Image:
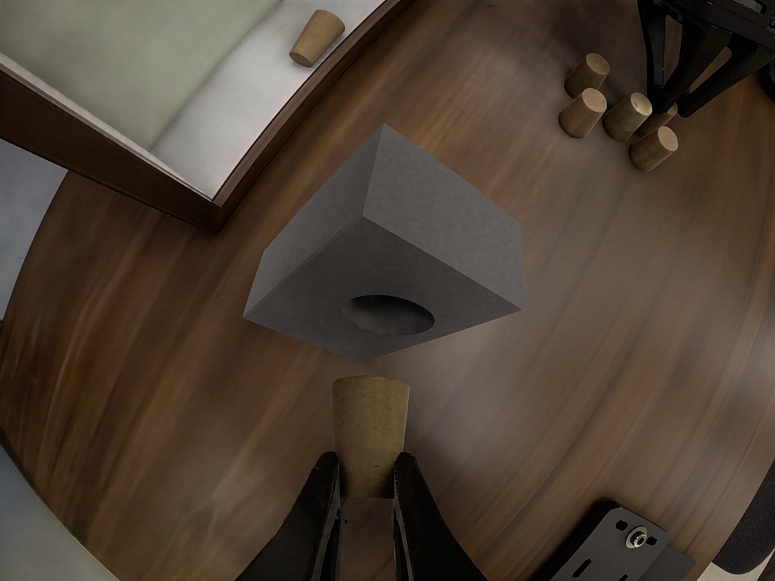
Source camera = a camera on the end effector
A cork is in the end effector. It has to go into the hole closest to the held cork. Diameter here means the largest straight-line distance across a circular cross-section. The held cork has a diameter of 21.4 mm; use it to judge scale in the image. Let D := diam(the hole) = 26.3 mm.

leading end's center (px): (370, 386)
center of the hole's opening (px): (387, 317)
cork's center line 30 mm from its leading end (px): (366, 496)
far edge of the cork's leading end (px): (369, 395)
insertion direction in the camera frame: [0.13, -0.87, 0.47]
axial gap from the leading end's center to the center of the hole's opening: 19.5 mm
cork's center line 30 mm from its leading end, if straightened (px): (353, 494)
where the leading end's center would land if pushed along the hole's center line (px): (380, 322)
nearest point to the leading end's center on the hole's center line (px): (378, 383)

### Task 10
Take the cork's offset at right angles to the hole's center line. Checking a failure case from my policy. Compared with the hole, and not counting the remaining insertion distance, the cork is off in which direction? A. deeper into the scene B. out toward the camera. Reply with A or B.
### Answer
A

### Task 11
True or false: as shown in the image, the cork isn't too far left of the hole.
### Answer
False

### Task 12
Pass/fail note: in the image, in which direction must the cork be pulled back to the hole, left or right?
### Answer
Right

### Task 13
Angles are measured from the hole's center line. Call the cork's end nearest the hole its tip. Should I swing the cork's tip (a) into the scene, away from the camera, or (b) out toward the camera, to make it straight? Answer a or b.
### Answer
b

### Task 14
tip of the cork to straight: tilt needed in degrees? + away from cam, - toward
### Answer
-2°

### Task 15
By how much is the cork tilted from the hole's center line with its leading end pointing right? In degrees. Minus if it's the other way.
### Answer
-7
